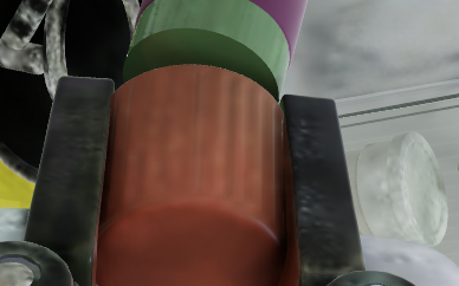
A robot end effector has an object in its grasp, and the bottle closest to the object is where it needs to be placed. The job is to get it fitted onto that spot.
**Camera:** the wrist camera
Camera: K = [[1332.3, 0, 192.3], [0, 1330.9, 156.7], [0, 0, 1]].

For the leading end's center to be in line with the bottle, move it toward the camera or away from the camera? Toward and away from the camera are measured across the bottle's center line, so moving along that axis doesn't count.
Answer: toward

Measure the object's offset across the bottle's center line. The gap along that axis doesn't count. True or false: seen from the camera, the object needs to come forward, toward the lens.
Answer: True

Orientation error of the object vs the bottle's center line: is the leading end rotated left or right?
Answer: left

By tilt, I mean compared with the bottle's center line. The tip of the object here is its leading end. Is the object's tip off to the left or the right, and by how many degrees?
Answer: The left, 10°

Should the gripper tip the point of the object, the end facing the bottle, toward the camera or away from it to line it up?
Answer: Toward the camera

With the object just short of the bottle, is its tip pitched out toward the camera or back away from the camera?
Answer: Back away from the camera

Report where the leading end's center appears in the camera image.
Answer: [192, 131]

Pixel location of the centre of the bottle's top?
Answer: [199, 88]

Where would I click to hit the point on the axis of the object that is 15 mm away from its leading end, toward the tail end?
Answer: [188, 222]

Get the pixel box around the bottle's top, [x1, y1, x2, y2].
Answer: [122, 28, 278, 143]

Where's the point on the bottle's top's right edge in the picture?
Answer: [277, 110]

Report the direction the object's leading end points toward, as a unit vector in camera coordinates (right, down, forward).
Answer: [0.03, -0.74, 0.67]

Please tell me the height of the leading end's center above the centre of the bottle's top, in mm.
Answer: 6.1

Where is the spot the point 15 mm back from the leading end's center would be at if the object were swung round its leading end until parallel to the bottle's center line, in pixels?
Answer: [166, 222]

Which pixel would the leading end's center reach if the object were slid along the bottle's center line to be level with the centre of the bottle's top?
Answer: [202, 97]

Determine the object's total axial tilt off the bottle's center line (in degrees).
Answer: 10
